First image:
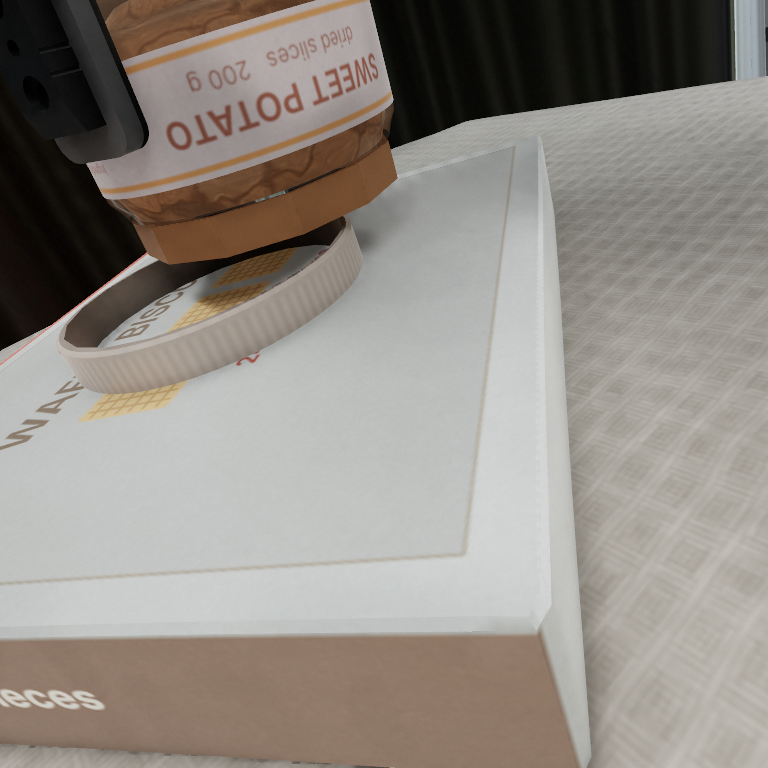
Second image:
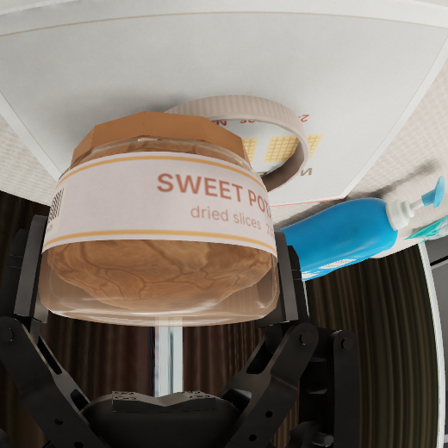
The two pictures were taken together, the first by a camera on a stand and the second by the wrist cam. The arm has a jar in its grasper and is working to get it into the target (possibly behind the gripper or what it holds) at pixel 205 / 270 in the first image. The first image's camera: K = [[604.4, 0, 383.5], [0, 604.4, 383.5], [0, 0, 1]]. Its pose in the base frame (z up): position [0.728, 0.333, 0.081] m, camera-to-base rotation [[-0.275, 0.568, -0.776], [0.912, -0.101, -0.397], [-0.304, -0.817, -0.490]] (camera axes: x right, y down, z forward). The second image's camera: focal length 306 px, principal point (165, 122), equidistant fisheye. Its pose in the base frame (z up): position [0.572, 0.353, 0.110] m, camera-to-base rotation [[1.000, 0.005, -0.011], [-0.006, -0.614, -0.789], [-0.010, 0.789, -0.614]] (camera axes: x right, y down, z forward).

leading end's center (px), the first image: (273, 208)
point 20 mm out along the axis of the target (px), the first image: (169, 198)
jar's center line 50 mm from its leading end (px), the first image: (203, 17)
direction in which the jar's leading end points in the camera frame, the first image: [0.26, 0.82, 0.51]
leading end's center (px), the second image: (161, 170)
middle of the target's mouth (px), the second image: (224, 171)
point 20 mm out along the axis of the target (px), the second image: (227, 210)
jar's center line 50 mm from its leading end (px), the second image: (159, 287)
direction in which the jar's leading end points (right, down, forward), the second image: [0.01, -0.76, 0.65]
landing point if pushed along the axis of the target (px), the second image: (161, 160)
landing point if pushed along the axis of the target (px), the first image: (280, 224)
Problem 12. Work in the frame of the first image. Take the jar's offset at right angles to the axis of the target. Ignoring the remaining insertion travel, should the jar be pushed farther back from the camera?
No.
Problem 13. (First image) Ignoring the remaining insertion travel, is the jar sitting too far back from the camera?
Yes.
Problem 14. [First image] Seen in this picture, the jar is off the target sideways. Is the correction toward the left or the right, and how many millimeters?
Toward the left, 24.5 mm
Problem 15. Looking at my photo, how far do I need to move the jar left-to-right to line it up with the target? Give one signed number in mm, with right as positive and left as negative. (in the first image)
-24.5 mm
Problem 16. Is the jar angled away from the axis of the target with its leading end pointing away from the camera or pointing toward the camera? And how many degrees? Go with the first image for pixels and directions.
away, 1°
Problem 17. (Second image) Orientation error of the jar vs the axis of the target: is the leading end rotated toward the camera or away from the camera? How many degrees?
away, 2°
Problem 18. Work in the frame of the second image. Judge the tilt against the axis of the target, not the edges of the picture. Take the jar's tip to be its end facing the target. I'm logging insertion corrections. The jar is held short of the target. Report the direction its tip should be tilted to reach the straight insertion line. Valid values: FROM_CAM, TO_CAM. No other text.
TO_CAM
